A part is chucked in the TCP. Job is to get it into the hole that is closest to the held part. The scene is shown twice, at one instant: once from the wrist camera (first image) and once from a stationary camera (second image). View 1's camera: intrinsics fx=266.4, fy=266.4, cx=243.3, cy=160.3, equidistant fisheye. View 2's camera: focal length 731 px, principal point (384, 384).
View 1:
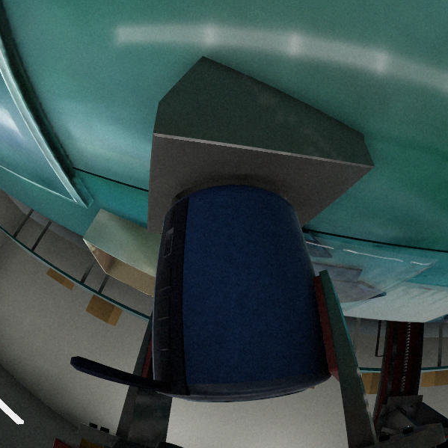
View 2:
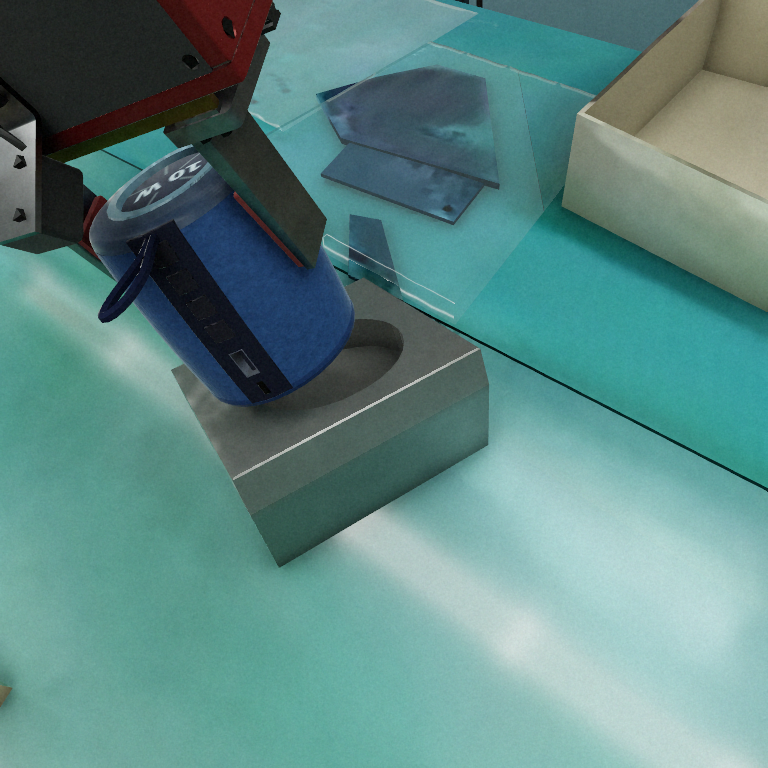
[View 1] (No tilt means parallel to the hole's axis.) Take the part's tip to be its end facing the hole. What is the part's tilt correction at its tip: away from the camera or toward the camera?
The tip needs 12° toward the camera.
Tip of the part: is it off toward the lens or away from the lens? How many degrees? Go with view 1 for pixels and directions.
Away from the lens, 12°
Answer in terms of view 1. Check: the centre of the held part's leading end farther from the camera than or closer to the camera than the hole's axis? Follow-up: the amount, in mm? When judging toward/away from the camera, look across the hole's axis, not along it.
18.6 mm closer
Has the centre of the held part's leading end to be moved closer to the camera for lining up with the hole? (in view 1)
No
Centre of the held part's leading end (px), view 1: (230, 228)
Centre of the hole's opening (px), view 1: (228, 210)
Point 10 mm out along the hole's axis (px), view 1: (229, 224)
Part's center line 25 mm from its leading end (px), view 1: (233, 268)
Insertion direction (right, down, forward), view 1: [-0.09, -0.81, 0.58]
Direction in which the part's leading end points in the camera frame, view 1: [-0.09, -0.67, 0.74]
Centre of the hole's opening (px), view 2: (326, 361)
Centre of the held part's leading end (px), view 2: (282, 346)
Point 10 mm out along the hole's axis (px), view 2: (319, 343)
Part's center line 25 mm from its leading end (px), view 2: (253, 305)
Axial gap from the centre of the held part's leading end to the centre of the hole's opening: 19.7 mm
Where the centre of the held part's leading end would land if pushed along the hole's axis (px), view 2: (297, 382)
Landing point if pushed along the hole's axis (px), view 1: (228, 196)
